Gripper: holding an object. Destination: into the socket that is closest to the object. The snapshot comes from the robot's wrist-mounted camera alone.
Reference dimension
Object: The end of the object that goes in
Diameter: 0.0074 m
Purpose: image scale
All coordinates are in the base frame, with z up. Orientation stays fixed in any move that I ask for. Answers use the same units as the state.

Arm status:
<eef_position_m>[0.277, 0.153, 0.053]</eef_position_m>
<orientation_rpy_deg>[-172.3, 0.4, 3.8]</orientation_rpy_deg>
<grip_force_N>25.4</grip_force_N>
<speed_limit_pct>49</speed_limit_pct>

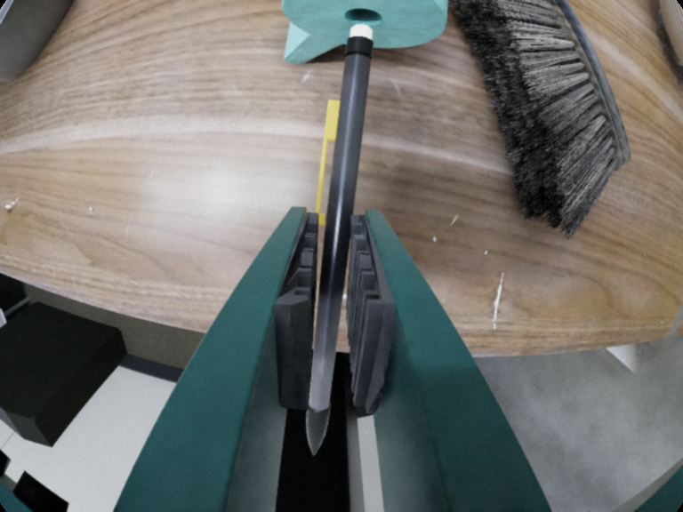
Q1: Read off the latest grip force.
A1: 25.4 N
